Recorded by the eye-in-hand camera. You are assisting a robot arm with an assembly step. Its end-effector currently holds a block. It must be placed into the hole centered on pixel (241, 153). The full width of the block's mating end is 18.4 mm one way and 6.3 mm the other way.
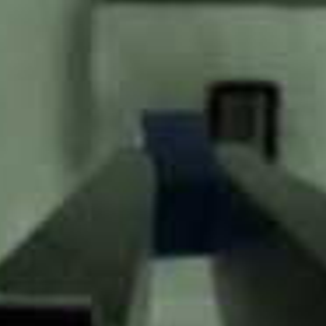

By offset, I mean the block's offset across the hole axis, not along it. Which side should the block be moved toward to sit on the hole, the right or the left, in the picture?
right

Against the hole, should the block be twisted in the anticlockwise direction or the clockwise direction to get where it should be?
clockwise

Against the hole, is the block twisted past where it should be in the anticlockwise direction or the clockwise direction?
anticlockwise

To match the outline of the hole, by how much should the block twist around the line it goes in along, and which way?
Clockwise, 2.8°.

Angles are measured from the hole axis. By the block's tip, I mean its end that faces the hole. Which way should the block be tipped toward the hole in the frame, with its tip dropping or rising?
dropping

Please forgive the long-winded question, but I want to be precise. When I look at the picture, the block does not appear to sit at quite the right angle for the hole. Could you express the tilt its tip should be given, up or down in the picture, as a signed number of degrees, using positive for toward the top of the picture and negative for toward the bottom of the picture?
-6.3°

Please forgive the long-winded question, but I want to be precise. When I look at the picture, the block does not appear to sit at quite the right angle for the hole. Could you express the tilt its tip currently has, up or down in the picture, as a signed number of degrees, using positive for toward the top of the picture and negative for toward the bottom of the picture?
+6.3°
